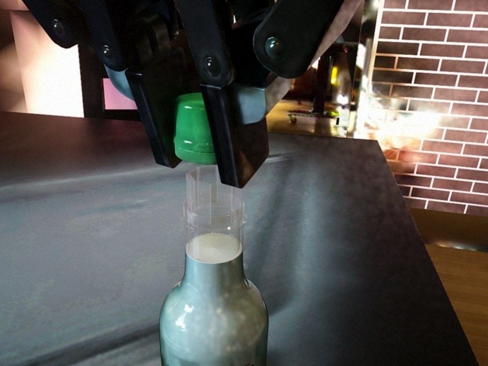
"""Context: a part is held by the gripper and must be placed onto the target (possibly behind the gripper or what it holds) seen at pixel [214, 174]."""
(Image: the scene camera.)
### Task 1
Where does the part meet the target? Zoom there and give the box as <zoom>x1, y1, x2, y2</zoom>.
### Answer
<zoom>150, 110, 250, 210</zoom>
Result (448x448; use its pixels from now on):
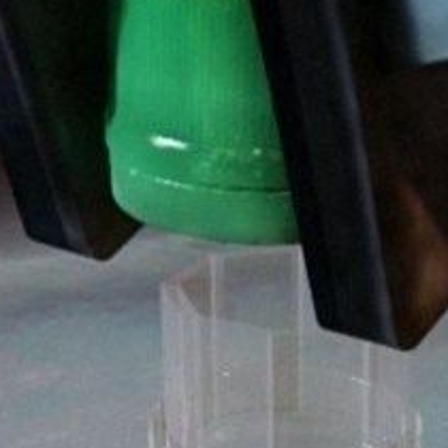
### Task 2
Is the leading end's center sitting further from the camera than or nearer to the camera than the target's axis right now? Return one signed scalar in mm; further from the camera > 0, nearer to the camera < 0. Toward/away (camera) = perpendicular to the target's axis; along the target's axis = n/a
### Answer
-1.6
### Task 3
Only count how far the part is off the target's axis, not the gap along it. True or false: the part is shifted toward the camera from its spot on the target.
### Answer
True
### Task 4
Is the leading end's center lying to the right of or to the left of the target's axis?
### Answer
Left
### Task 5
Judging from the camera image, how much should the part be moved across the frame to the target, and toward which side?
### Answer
1.2 mm toward the right
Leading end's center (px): (271, 193)
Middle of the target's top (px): (286, 288)
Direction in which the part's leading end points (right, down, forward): [-0.04, 0.92, 0.38]
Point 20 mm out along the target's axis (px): (285, 51)
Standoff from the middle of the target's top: 8.8 mm
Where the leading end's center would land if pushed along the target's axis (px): (272, 295)
